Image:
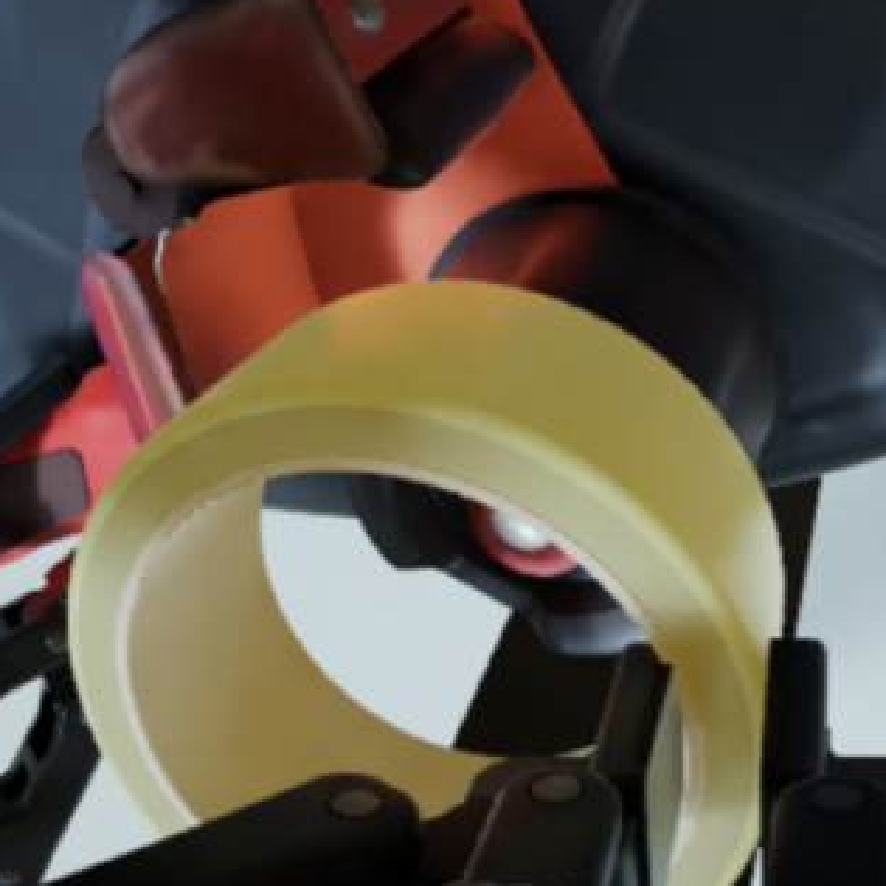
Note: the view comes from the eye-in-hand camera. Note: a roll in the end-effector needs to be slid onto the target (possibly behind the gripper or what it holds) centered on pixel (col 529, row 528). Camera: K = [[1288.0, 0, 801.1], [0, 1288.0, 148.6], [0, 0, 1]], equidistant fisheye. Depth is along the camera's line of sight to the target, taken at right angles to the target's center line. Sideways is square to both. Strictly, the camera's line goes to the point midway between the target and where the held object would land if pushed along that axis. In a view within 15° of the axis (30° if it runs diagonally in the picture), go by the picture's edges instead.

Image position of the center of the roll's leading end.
(478, 568)
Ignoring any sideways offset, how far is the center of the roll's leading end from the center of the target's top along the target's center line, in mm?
17.2 mm
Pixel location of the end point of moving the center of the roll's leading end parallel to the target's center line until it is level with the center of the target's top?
(510, 506)
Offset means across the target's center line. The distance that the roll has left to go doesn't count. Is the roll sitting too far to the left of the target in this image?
Yes
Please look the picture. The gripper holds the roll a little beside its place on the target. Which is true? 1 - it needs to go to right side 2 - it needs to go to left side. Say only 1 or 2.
1
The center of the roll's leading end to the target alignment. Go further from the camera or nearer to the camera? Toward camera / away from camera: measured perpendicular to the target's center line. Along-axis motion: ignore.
further
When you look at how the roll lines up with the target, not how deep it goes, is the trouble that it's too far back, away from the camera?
No
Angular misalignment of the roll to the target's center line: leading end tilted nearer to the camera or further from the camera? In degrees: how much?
13° further
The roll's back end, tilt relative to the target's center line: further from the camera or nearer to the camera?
nearer
